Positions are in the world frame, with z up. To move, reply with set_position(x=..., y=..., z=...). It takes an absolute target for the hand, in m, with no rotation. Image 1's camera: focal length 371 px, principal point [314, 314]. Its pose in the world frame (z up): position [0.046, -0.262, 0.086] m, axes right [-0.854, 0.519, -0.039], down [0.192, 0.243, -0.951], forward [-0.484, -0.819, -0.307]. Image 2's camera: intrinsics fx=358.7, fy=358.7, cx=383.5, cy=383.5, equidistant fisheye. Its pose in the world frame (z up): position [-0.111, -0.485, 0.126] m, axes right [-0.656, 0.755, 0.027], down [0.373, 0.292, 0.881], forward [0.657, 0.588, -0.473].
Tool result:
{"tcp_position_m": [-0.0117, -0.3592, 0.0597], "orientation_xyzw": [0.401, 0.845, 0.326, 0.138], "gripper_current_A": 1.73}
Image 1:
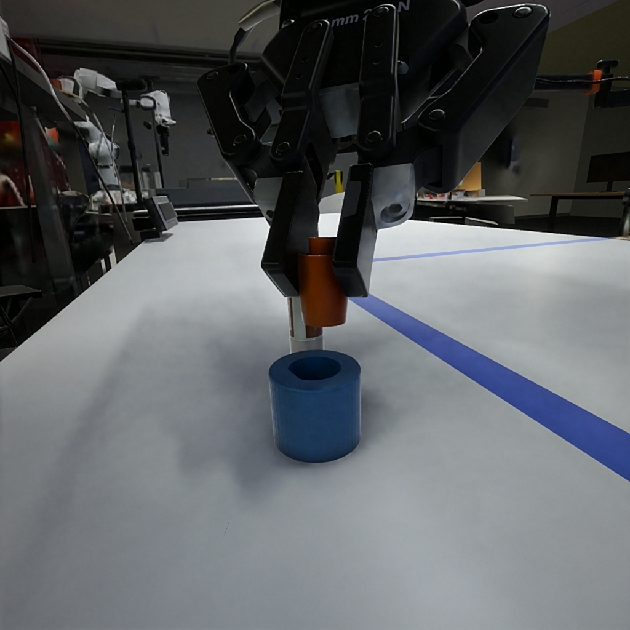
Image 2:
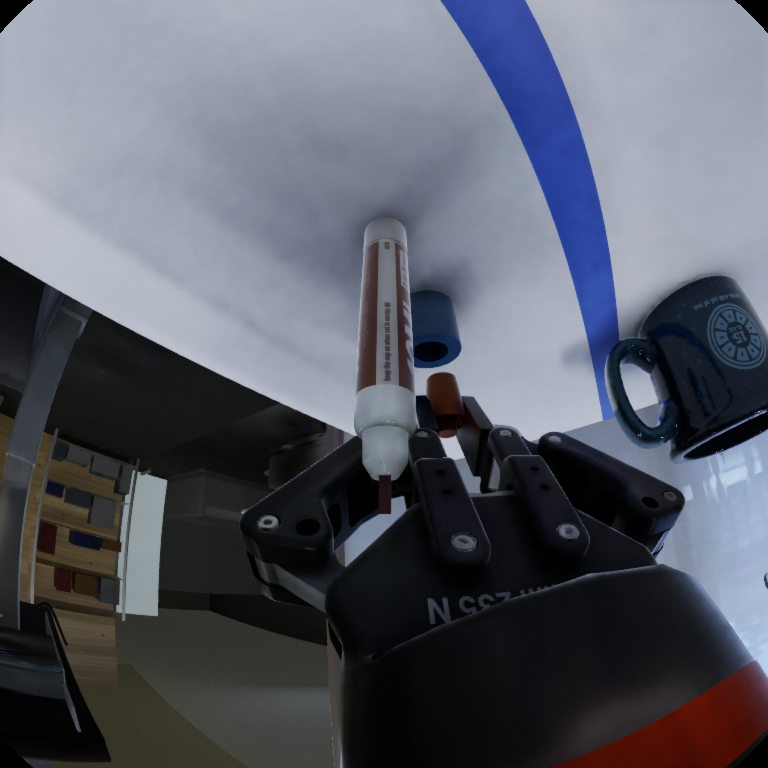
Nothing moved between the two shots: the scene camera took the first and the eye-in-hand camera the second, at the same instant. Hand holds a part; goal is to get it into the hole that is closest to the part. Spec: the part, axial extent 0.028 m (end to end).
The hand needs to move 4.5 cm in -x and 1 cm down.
set_position(x=-0.0567, y=-0.3592, z=0.0497)
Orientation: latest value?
[0.401, 0.845, 0.326, 0.138]
